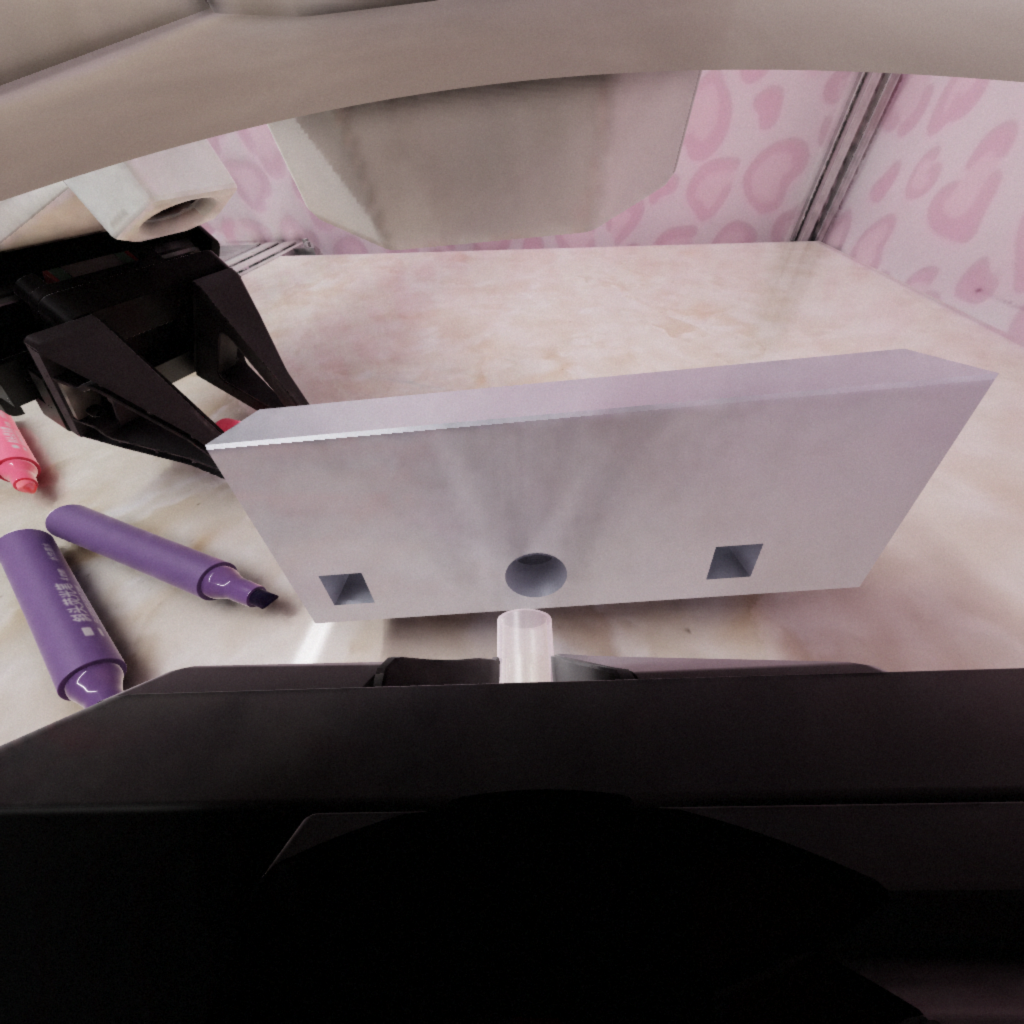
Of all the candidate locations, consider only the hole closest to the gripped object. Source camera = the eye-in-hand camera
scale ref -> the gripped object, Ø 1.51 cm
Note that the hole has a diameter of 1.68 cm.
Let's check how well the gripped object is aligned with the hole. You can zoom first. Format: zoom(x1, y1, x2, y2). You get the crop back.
zoom(460, 530, 650, 720)
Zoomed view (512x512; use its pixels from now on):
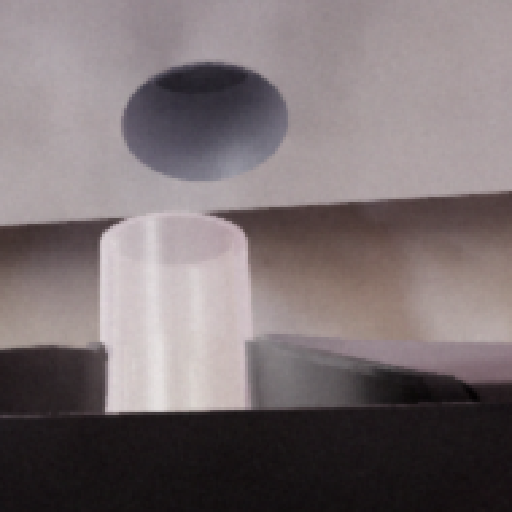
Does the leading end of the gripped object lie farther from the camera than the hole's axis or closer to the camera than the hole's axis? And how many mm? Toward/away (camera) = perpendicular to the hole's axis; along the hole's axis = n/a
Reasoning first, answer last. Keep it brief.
Leading end at x=173, y=242, hole at x=205, y=124
Gap along the axis ≈ 5.1 mm
Pushed straight in, it lands at x=171, y=203
Its miss has a component of 76.6 px farther from the camera
Scale that way ≈ 6.61 px/mm
Offset = 76.6 / 6.61 = 11.6 mm
So: Farther, 11.6 mm
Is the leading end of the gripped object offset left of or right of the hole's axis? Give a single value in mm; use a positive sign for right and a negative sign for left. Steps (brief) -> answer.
Leading end at x=173, y=242, hole at x=205, y=124
Gap along the axis ≈ 5.1 mm
Pushed straight in, it lands at x=171, y=203
Its miss has a component of 38.3 px left
Scale that way ≈ 9.61 px/mm
Offset = 38.3 / 9.61 = 4.0 mm
So: -4.0
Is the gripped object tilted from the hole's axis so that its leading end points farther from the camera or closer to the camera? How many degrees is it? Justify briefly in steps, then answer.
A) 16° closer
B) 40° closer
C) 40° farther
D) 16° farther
Leading end at x=173, y=242
10 mm back along its center line: x=176, y=341
If it were straight, that would be at x=177, y=327
The difference has a component of 16.7 px farther from the camera
At about 6.14 px/mm, that's 16.7 / 6.14 = 2.7 mm
Its tail end leans asin(2.7 / 10) = 16° that way, so its leading end points closer to the camera
So: A
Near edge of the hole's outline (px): x=202, y=62
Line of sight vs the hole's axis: 46°
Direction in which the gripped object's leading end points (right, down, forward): [-0.01, -0.78, 0.62]
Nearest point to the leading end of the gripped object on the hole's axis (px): x=208, y=162
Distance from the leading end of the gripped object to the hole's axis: 12.3 mm
